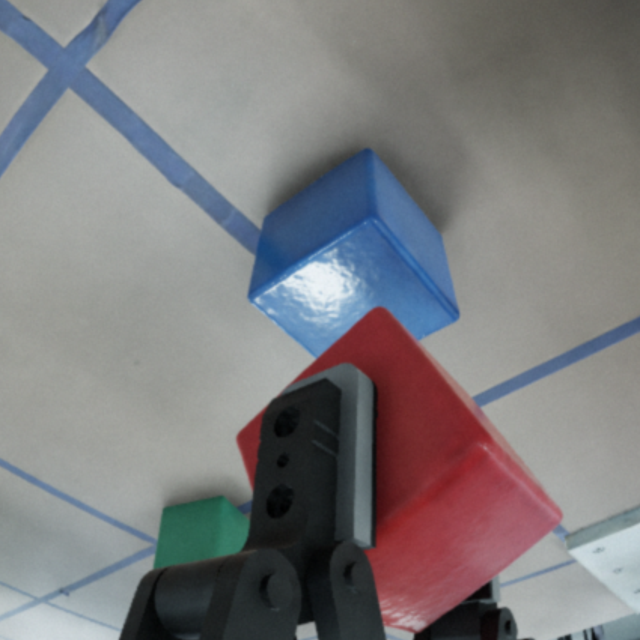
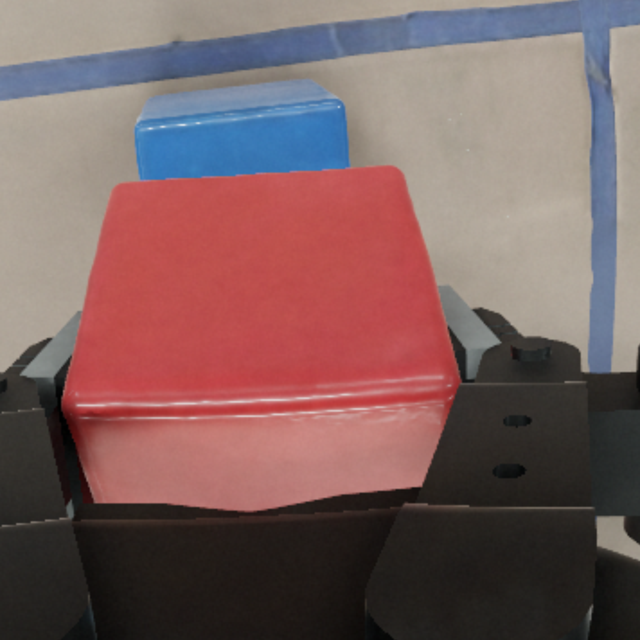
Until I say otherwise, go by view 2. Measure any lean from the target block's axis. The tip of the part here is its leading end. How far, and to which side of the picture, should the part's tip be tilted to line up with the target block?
8.1° to the left

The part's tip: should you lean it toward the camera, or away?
away
